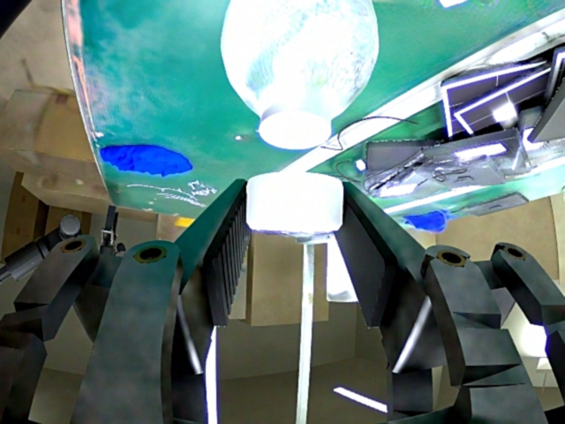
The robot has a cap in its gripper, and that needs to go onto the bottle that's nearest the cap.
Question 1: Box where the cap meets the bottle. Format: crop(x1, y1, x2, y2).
crop(200, 40, 400, 240)
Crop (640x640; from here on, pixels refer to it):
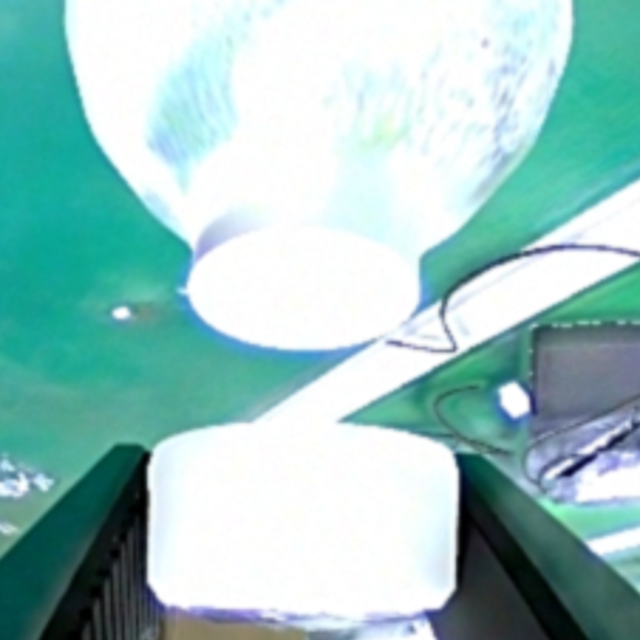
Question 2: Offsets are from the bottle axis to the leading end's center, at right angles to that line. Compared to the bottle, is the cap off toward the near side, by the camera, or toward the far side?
Toward the near side, 2.5 mm.
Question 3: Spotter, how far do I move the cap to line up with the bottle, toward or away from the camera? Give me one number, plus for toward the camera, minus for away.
-2.5 mm
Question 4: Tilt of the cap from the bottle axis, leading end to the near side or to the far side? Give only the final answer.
Near side
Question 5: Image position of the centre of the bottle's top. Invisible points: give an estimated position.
[304, 295]
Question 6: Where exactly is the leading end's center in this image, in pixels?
[303, 459]
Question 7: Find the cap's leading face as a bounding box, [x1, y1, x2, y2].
[150, 420, 457, 487]
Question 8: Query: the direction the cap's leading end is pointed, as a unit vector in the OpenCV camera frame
[0.03, -0.99, 0.11]
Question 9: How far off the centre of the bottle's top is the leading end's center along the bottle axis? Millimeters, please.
24.1 mm
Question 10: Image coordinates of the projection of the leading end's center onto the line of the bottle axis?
[301, 466]
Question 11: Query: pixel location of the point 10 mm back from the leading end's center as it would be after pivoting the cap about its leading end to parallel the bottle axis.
[302, 542]
